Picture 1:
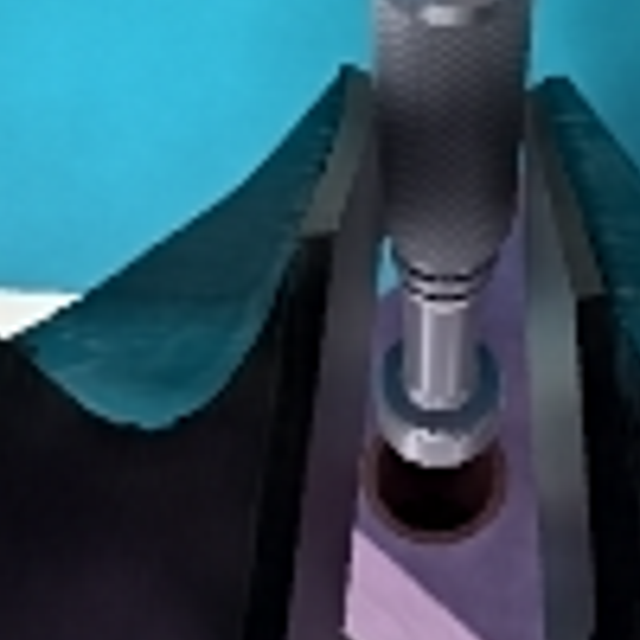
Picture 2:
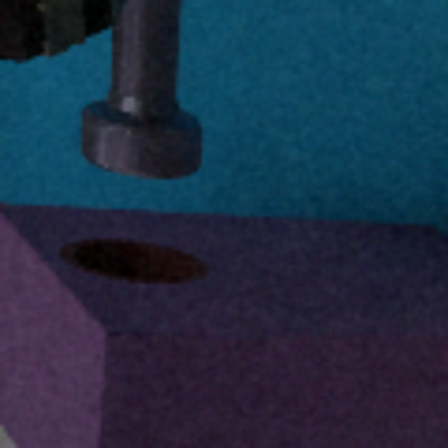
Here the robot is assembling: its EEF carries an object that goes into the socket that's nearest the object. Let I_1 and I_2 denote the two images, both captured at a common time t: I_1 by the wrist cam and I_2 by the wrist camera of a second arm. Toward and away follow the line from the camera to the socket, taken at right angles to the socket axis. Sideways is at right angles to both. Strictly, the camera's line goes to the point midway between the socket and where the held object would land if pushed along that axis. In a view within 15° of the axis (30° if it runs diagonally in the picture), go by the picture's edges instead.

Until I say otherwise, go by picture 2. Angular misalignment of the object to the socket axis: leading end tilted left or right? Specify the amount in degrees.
Right, 2 degrees
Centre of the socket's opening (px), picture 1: [435, 474]
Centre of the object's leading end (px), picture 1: [439, 411]
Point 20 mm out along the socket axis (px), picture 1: [439, 399]
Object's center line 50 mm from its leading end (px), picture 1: [447, 180]
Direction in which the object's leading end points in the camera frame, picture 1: [-0.02, 0.73, 0.68]
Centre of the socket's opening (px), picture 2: [135, 261]
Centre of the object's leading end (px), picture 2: [141, 163]
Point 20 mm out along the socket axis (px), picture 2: [143, 147]
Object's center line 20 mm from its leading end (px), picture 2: [145, 44]
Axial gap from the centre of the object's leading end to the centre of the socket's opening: 17 mm
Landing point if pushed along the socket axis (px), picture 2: [134, 261]
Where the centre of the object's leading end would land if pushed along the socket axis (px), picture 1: [435, 476]
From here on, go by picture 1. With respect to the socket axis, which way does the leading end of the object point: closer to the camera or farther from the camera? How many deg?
Farther, 2 degrees
